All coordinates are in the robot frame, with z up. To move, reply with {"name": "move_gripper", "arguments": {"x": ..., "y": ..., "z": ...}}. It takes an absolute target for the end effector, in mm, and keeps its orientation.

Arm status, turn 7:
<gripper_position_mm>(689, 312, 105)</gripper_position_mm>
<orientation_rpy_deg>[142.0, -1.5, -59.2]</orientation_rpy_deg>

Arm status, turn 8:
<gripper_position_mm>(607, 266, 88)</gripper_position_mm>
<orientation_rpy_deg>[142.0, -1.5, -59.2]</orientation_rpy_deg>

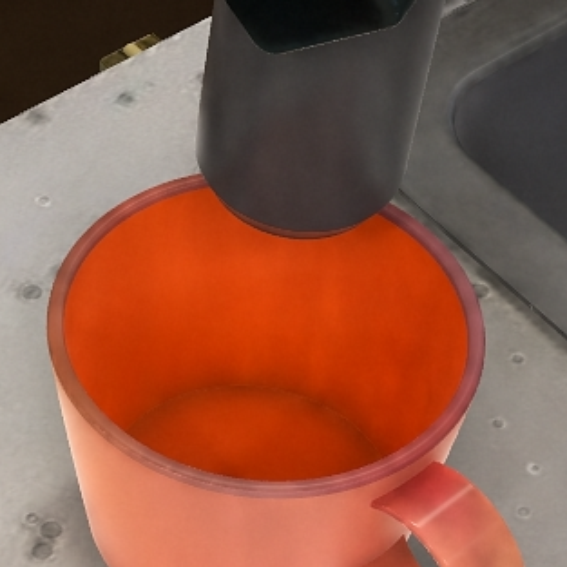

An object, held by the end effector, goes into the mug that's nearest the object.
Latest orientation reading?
[142.0, -1.5, -59.2]
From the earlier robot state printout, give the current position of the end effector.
(607, 266, 88)
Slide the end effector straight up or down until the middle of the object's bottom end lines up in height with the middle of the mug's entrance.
{"name": "move_gripper", "arguments": {"x": 607, "y": 266, "z": 82}}
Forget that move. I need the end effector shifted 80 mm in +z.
{"name": "move_gripper", "arguments": {"x": 607, "y": 266, "z": 168}}
